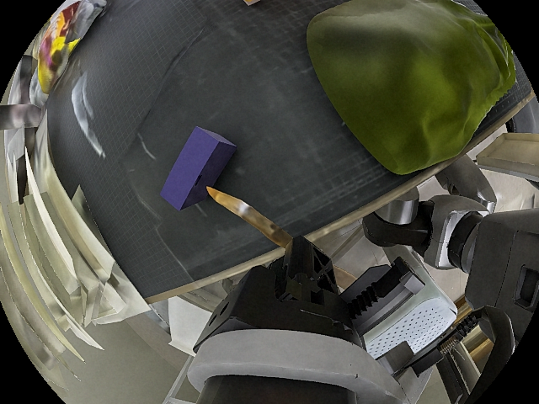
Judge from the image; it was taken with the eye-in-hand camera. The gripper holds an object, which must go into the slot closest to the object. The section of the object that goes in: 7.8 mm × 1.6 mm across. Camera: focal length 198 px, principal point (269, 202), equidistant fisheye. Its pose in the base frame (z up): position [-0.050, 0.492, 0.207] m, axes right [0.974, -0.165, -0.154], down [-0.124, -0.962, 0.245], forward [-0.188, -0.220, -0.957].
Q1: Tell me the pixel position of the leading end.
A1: (206, 186)
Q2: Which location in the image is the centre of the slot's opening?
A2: (198, 180)
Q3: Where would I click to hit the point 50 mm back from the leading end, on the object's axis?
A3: (260, 225)
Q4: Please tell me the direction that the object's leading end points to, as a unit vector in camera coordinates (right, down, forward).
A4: [-0.81, -0.58, -0.04]
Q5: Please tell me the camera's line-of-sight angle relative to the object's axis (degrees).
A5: 75°
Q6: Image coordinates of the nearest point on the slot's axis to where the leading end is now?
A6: (206, 187)
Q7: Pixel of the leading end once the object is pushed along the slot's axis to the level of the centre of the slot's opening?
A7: (197, 180)
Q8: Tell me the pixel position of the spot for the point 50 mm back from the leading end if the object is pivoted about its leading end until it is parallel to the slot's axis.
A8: (260, 226)
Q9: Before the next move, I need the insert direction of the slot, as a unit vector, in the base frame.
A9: [-0.72, 0.70, 0.00]
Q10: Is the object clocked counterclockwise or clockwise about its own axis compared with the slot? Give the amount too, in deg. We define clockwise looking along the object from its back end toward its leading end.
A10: Unclear from this view: somewhere between 19° clockwise and 26° counterclockwise. I'd look again from closer, or from another side.
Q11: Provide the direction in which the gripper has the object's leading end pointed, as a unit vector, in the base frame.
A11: [-0.71, 0.70, 0.02]
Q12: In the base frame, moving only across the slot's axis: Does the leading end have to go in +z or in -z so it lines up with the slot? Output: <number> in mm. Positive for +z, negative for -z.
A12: -1.9
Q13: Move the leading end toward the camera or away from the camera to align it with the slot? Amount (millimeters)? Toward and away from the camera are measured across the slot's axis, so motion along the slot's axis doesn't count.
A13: Unclear from this view: somewhere between 4.0 mm toward and 6.0 mm away. I'd look again from closer, or from another side.
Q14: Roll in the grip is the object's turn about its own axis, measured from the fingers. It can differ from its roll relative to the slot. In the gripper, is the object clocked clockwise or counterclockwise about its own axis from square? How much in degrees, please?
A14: Unclear from this view: somewhere between 24° clockwise and 21° counterclockwise. I'd look again from closer, or from another side.
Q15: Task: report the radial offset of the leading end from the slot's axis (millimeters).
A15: 1.9 mm
